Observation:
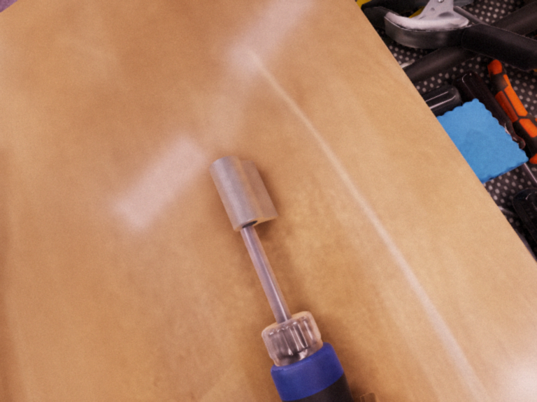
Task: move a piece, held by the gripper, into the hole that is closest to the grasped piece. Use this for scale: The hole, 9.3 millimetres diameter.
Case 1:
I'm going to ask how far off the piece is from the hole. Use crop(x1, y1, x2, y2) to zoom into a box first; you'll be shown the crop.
crop(210, 200, 310, 300)
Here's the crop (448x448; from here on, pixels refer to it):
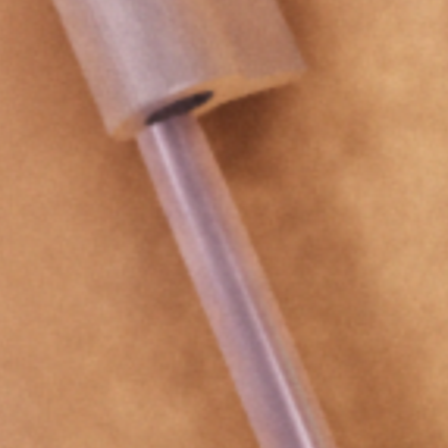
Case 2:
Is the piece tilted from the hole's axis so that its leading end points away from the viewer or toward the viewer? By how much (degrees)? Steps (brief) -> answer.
If it were straight, the piece would be seen about 78° from end-on
It's seen about 78° from end-on
Its tail end leans 78 - 78 = 0°
Answer: 0 degrees
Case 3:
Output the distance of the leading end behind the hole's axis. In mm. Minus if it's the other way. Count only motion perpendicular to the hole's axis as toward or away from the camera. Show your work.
Leading end at [165, 126], hole at [179, 108]
Gap along the axis ≈ 1.3 mm
Pushed straight in, it lands at [161, 116]
Its miss has a component of 0.6 px away from the viewer
Scale that way ≈ 1.71 px/mm
Offset = 0.6 / 1.71 = 0.4 mm
Answer: +0.4
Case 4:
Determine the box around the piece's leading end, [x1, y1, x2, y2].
[135, 112, 194, 140]
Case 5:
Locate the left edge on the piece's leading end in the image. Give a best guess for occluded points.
[135, 139]
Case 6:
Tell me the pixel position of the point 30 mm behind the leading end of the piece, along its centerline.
[263, 360]
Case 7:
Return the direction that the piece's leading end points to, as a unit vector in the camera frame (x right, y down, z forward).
[-0.40, -0.88, 0.25]
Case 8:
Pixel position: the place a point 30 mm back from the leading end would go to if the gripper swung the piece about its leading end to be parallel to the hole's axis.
[264, 359]
